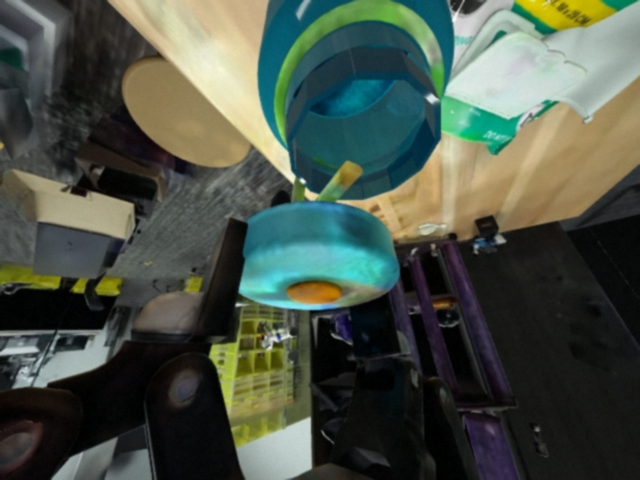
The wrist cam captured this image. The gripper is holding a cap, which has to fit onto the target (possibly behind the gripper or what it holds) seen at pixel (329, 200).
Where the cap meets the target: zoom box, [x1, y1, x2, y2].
[160, 110, 400, 350]
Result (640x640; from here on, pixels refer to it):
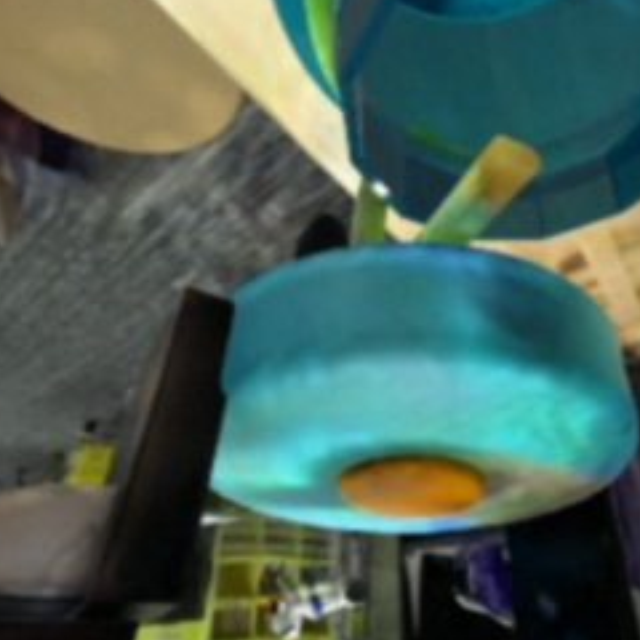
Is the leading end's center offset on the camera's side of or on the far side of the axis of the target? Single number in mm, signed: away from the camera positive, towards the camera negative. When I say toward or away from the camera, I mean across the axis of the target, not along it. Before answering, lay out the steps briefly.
Leading end at x=411, y=381, target at x=451, y=240
Gap along the axis ≈ 28.6 mm
Pushed straight on, it lands at x=407, y=246
Its miss has a component of 3.2 px away from the camera
Scale that way ≈ 3.12 px/mm
Offset = 3.2 / 3.12 = 1.0 mm
So: 1.0
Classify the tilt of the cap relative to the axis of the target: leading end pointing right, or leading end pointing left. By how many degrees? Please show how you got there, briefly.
Leading end at x=411, y=381
20 mm back along its center line: x=413, y=494
If it were straight, that would be at x=414, y=499
The difference has a component of 0.3 px left
At about 6.47 px/mm, that's 0.3 / 6.47 = 0.0 mm
Its rear end leans asin(0.0 / 20) = 0° that way
So: 0°
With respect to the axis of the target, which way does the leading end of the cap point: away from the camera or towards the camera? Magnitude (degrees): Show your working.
If it were straight, the cap would be seen about 68° from end-on
It's seen about 59° from end-on
Its rear end leans 68 - 59 = 9° towards the camera, so its leading end points away from the camera
So: away, 9°
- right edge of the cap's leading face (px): x=611, y=371
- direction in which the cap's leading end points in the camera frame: [-0.03, -0.83, 0.56]
